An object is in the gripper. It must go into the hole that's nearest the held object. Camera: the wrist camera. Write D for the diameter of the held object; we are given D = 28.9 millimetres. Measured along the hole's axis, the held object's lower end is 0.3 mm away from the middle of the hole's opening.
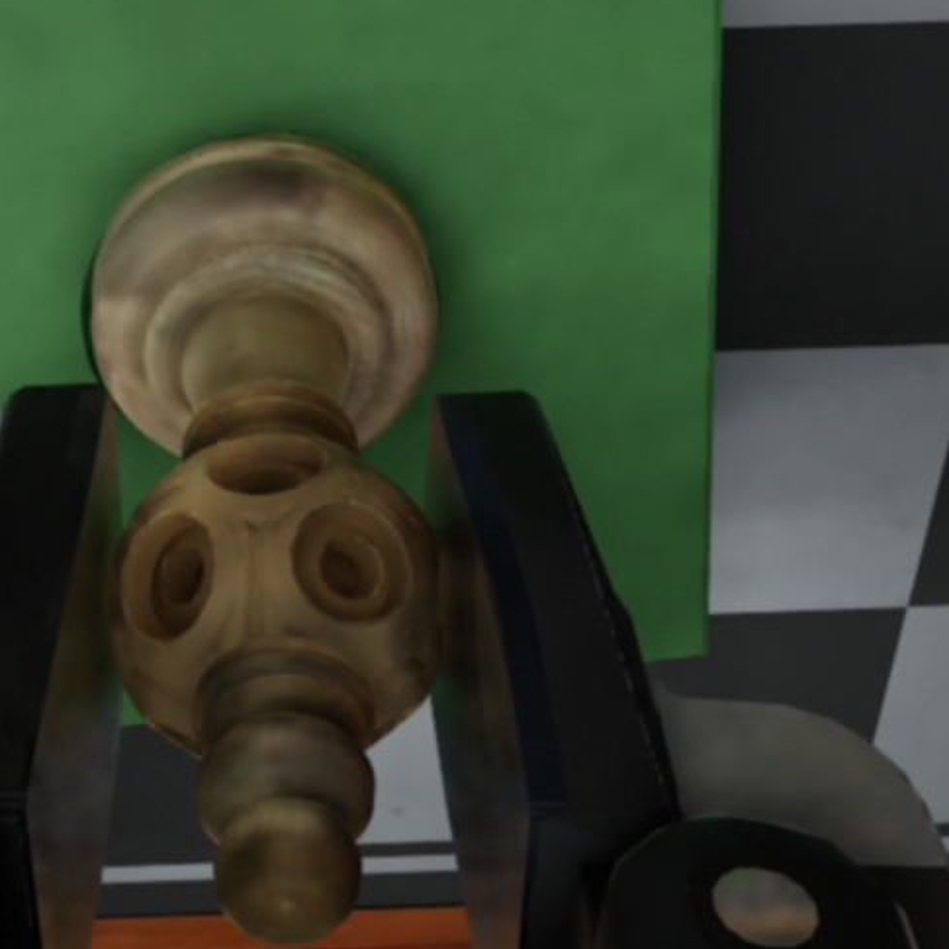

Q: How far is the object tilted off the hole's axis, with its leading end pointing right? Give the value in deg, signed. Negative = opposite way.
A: +1
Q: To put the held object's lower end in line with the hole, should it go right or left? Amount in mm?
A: 0.5 mm left
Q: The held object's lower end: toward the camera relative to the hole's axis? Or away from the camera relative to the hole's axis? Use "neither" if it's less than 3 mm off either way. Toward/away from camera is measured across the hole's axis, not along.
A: toward
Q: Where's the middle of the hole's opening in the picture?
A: (260, 318)
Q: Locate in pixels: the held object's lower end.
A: (262, 280)
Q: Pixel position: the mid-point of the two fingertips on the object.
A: (273, 519)
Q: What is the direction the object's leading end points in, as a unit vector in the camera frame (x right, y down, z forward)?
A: [-0.01, -0.48, 0.88]
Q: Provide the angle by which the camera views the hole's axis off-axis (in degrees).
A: 29
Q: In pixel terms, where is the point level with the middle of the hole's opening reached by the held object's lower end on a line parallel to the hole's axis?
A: (261, 279)
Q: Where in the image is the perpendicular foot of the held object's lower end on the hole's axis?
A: (260, 320)
